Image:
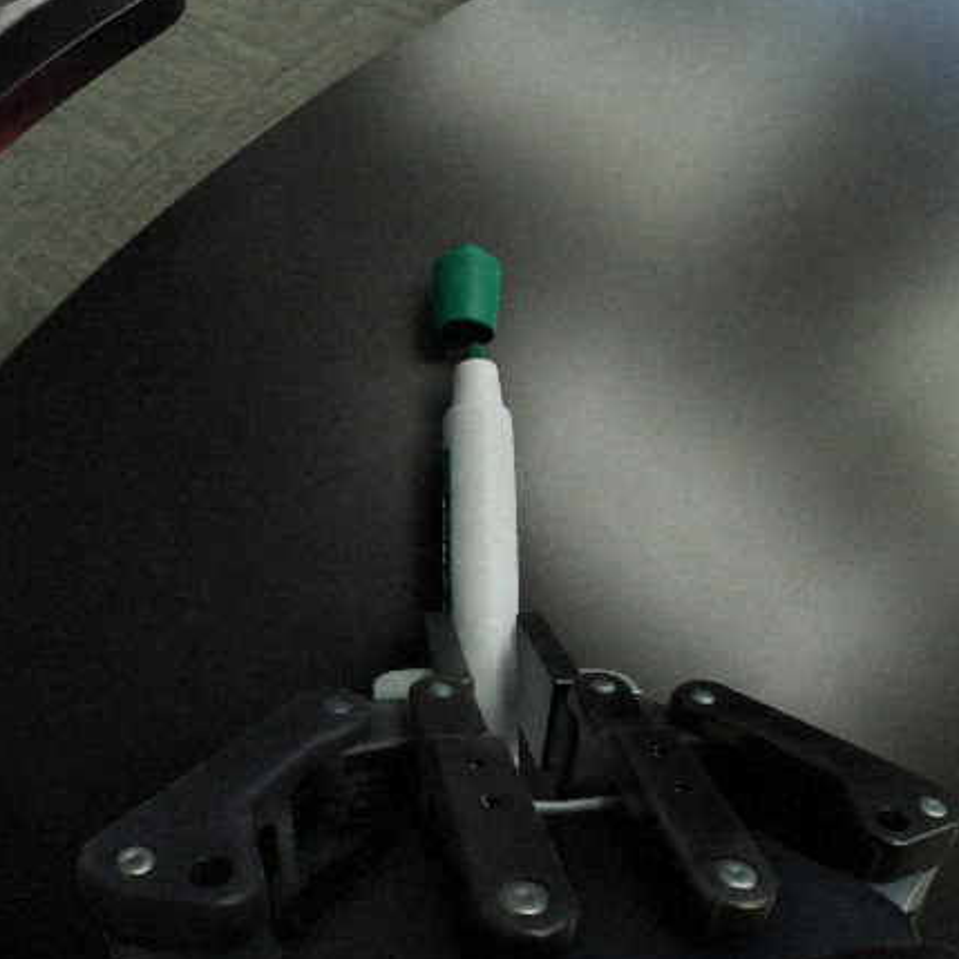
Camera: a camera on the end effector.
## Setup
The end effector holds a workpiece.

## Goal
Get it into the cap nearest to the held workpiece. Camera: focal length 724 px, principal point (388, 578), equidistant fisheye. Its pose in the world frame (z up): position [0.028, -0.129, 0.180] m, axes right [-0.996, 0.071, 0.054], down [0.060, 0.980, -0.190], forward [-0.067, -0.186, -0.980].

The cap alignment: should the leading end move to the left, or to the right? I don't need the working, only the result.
Left

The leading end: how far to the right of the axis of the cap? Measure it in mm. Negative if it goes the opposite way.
3
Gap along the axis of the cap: 3 mm

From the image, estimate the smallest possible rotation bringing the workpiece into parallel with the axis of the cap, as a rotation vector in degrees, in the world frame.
[-1, 0, -5]

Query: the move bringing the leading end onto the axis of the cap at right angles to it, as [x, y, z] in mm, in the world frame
[3.1, -0.6, -0.6]
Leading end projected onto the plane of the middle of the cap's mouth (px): (475, 334)

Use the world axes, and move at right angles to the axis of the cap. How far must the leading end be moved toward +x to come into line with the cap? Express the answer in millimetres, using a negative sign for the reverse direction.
3
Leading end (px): (475, 345)
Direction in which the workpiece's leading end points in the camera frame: [0.02, -0.98, 0.20]
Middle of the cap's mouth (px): (463, 334)

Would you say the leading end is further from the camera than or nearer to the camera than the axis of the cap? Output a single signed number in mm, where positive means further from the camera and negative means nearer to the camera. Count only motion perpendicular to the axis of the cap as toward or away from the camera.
0

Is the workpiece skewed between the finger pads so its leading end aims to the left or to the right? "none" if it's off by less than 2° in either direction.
none
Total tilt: 5°
